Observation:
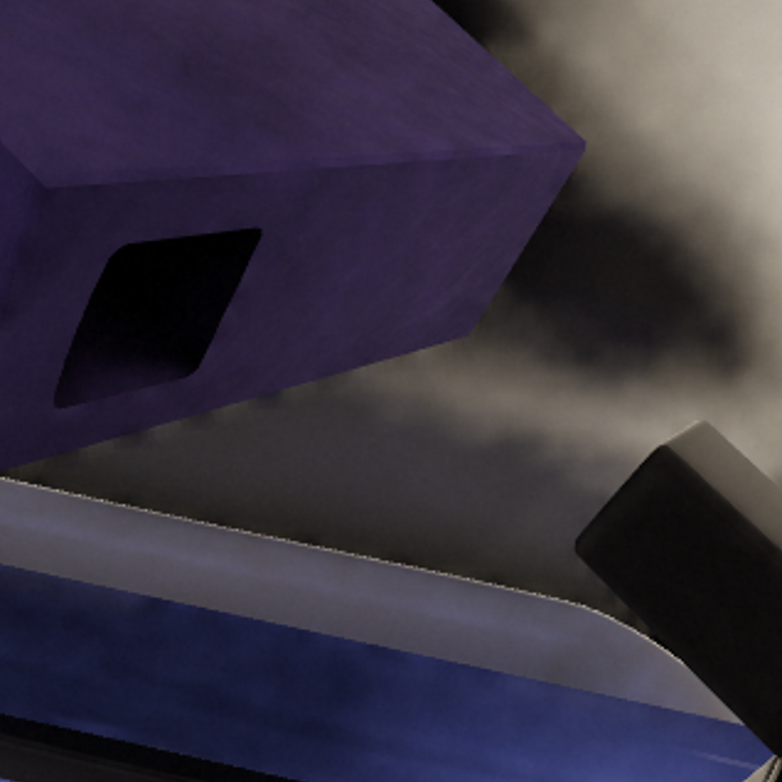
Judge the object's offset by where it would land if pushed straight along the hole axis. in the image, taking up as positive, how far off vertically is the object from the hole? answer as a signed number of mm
+12 mm

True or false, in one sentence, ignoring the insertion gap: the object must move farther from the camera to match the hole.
False, it must not move farther from the camera.

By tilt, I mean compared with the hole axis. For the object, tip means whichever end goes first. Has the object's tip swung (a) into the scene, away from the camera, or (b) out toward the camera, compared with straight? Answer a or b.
b
